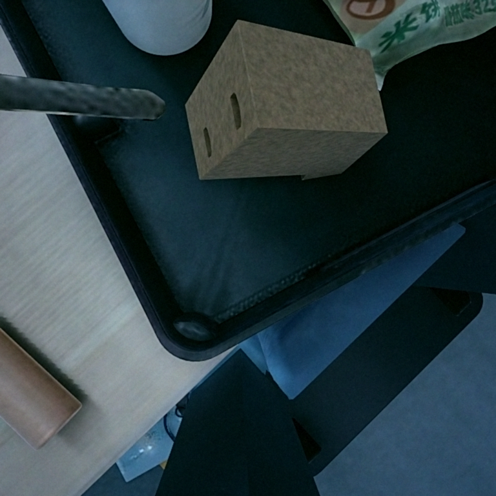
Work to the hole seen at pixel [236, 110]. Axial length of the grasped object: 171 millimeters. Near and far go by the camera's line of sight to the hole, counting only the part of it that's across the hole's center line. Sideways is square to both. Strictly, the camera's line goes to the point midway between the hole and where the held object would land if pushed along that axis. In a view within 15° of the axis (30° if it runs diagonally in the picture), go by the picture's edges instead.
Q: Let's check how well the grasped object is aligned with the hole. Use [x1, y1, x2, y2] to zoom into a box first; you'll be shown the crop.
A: [0, 0, 260, 260]
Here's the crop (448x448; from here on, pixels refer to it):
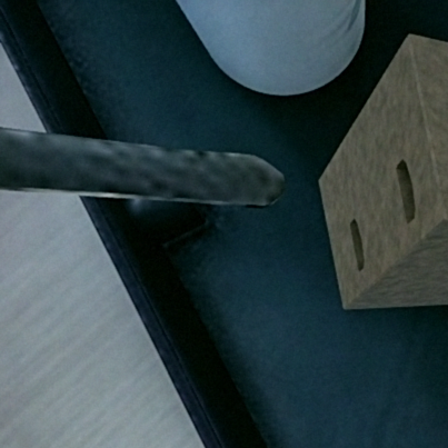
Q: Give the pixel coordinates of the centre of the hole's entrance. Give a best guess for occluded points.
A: x=406, y=190
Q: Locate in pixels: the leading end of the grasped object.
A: x=283, y=183
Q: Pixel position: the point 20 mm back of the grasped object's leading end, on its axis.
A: x=170, y=172
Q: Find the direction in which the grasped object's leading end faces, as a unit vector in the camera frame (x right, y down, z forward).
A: [0.82, -0.15, 0.56]
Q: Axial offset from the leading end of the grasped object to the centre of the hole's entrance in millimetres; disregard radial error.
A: 21 mm
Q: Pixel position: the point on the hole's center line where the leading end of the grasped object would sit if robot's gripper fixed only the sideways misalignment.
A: x=301, y=182
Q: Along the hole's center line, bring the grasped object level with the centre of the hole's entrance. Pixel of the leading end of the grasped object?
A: x=383, y=190
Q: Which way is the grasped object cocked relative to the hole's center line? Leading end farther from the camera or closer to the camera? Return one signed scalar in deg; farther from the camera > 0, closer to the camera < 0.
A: 4
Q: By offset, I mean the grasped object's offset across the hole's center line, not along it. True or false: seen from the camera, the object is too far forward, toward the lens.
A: False
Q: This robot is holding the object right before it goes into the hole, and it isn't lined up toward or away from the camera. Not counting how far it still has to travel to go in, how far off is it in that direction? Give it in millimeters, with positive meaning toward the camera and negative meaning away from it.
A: -10 mm
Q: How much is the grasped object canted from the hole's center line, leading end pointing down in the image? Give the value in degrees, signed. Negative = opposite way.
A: 2
